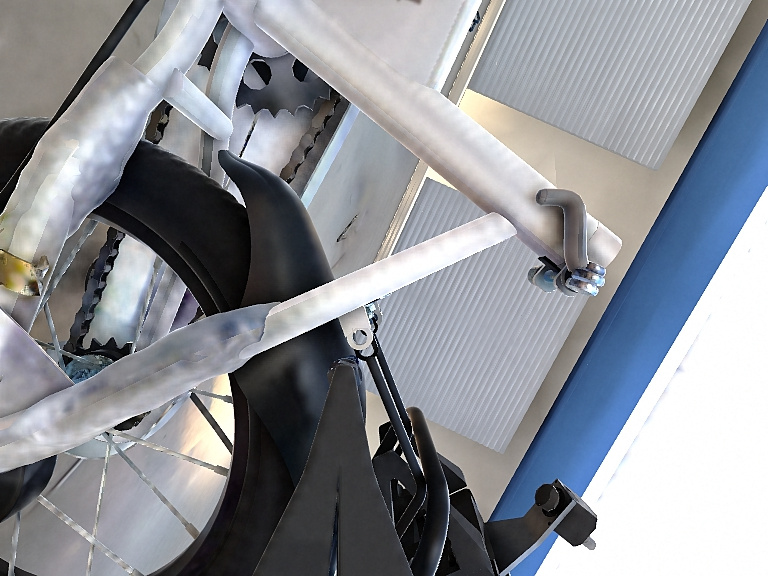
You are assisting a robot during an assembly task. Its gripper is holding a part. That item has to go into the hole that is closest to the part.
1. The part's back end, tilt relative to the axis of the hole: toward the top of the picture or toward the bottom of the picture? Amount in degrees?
Hard to tell from this view: somewhere between 26 deg up and 5 deg down. I'd look again from closer, or from another side.

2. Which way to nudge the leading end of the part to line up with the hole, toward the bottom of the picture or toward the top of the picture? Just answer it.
up

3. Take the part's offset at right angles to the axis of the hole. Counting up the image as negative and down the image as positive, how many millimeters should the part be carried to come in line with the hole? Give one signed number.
-4.2 mm

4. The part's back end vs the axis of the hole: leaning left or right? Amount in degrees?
Unclear from this view: probably between 23 deg left and 7 deg right. A closer look or another angle would help.
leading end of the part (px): [351, 362]
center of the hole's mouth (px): [359, 337]
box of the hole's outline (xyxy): [352, 329, 367, 345]
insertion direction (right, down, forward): [0.04, -0.07, 1.00]
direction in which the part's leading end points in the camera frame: [0.04, -0.05, 1.00]

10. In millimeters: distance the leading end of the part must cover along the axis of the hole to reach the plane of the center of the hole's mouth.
Can't tell exactly when looking along the axis: about 23 to 41 mm. A look from the side would settle it.
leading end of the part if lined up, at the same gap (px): [352, 351]
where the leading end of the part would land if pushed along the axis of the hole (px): [359, 346]
